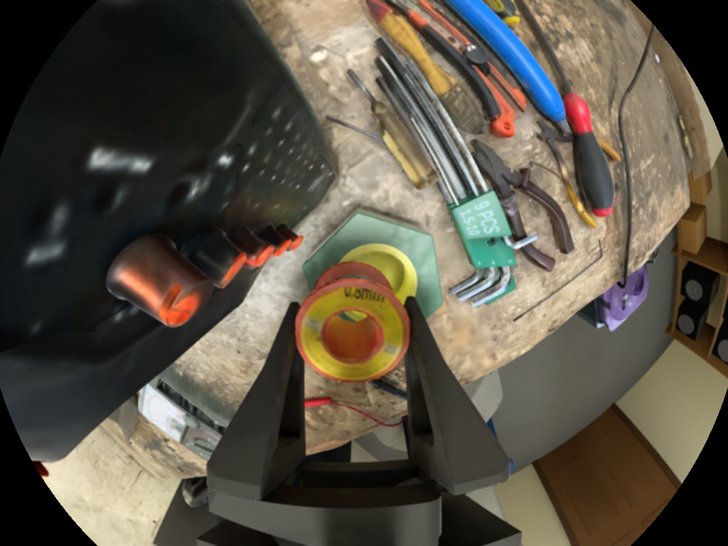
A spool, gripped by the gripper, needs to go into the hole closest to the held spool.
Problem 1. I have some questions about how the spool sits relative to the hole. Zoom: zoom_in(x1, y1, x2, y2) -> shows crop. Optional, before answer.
zoom_in(250, 180, 440, 370)
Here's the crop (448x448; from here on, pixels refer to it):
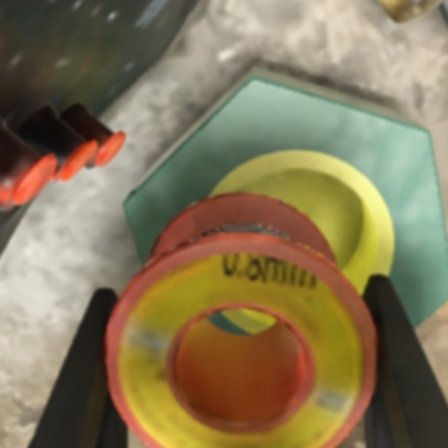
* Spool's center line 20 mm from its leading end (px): x=240, y=320
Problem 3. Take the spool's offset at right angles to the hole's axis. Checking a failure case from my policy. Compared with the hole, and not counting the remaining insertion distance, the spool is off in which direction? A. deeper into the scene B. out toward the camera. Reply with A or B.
B
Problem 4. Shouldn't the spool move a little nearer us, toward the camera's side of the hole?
No
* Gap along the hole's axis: 2.9 cm
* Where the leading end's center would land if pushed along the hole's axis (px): x=245, y=247
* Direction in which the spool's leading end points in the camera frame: [-0.02, -0.20, 0.98]
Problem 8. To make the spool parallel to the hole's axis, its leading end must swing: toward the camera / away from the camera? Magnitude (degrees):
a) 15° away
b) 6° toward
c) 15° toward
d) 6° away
b
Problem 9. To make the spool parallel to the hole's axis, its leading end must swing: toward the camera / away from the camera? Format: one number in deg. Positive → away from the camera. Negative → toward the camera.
-6
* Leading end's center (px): x=242, y=290
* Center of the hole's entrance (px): x=295, y=252
